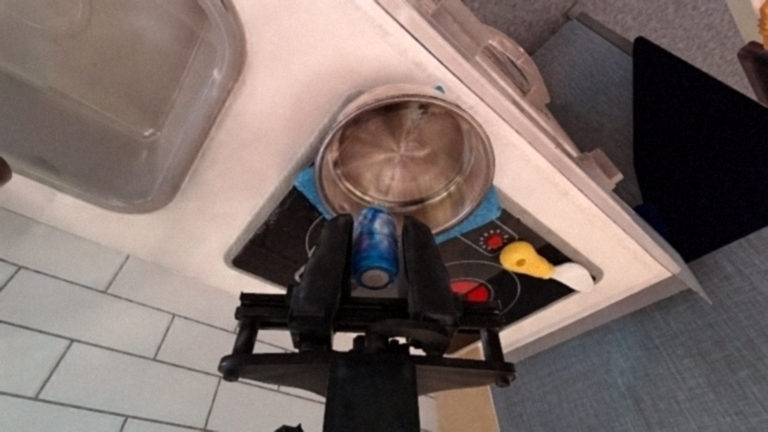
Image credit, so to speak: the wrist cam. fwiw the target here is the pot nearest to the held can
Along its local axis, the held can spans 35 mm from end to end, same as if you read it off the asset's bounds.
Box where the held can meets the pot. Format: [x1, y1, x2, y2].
[200, 10, 570, 380]
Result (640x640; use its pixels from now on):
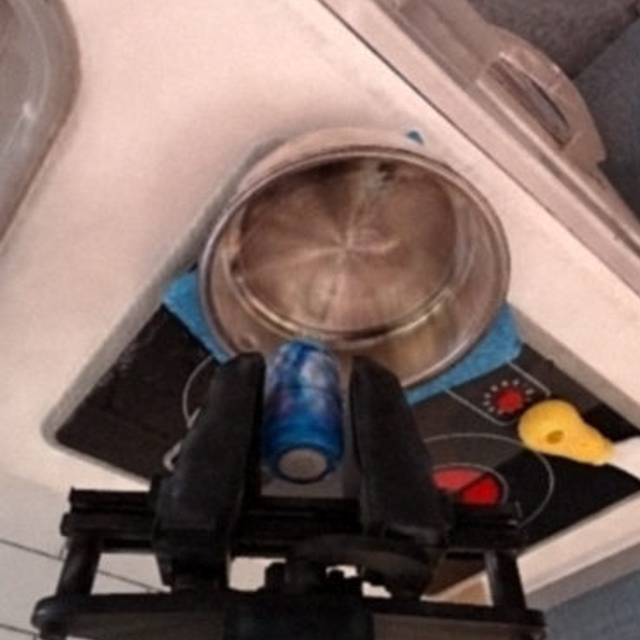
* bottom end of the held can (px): [303, 367]
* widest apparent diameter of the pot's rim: 293 px
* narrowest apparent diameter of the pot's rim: 235 px
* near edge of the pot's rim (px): [351, 158]
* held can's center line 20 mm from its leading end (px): [302, 420]
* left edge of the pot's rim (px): [208, 303]
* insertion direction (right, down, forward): [-0.02, -0.68, 0.73]
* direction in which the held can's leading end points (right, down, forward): [-0.01, -0.69, 0.72]
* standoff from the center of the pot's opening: 26.2 mm
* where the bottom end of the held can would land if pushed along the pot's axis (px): [303, 311]
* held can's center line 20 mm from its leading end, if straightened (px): [303, 419]

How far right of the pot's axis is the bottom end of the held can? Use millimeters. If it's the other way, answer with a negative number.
-16.2

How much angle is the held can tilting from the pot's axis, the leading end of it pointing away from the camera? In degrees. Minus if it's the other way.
-1

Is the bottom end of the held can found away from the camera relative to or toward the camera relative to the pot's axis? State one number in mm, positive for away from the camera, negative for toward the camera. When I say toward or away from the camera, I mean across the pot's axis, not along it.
5.2

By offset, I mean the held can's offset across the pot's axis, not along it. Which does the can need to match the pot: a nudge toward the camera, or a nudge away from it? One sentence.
It needs a nudge toward the camera.

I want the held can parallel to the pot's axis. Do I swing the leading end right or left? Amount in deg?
0°

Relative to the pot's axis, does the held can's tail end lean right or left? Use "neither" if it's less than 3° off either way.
neither
